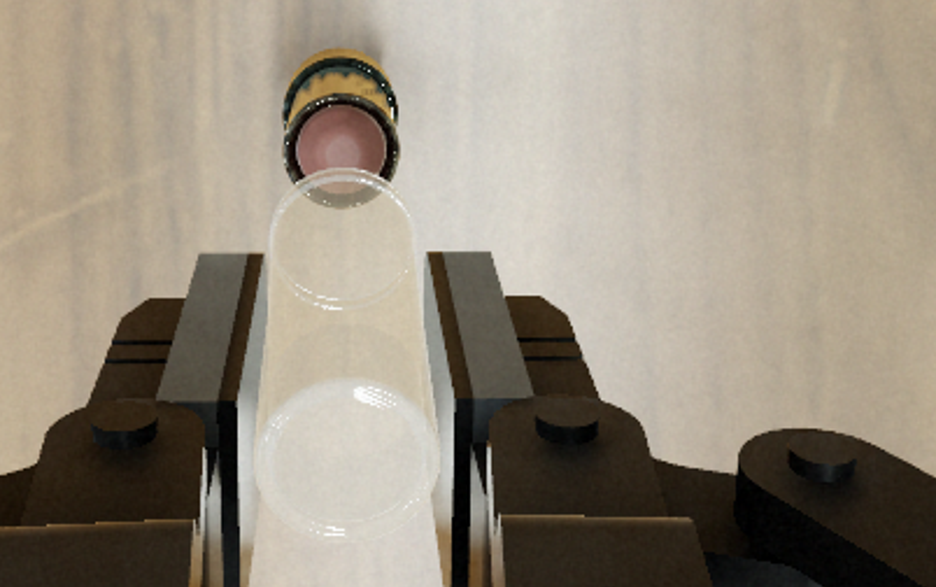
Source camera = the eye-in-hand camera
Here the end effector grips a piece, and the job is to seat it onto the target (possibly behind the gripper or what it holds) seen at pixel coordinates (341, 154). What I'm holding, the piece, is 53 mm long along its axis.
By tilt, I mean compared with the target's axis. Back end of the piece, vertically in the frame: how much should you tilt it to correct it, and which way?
12°, up
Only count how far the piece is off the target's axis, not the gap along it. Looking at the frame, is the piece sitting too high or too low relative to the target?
Too low
